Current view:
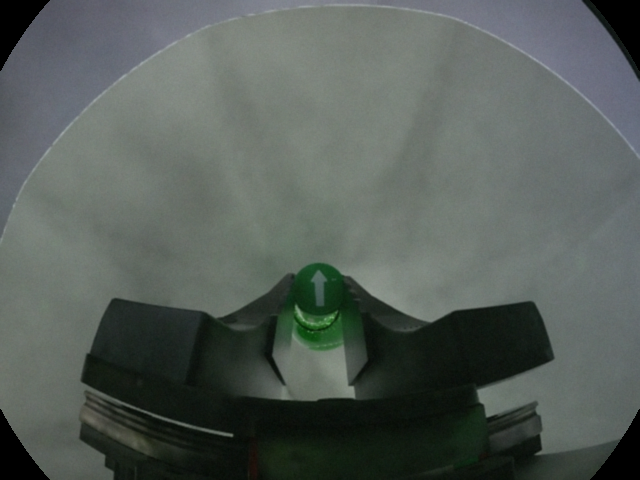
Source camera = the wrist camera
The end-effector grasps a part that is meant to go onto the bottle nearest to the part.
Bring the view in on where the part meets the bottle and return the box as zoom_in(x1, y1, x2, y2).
zoom_in(250, 230, 370, 350)
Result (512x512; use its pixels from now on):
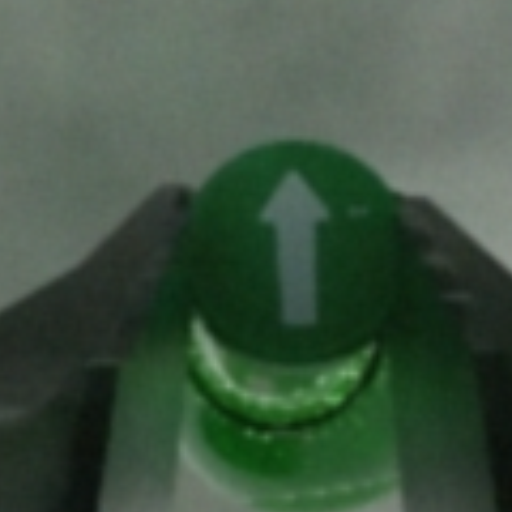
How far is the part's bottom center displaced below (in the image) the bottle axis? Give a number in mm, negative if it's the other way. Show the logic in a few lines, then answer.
Bottom at [293, 266], bottle at [273, 318]
Gap along the axis ≈ 2.6 mm
Pushed straight on, it lands at [294, 270]
Its miss has a component of 48.0 px toward the top of the picture
Scale that way ≈ 7.09 px/mm
Offset = 48.0 / 7.09 = 6.8 mm
Answer: -6.8
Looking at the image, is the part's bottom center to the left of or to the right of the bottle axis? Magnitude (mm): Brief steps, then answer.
Bottom at [293, 266], bottle at [273, 318]
Gap along the axis ≈ 2.6 mm
Pushed straight on, it lands at [294, 270]
Its miss has a component of 21.3 px right
Scale that way ≈ 7.23 px/mm
Offset = 21.3 / 7.23 = 2.9 mm
Answer: 2.9 mm right
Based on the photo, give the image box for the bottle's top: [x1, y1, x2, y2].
[185, 232, 363, 407]
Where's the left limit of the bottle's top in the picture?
[183, 318]
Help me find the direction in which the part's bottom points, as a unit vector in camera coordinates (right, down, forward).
[-0.03, 0.38, 0.92]
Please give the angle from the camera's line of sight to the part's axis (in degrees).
11
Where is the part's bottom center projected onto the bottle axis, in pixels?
[271, 316]
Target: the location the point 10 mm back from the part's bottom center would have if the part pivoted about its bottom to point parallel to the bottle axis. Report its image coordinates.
[287, 251]
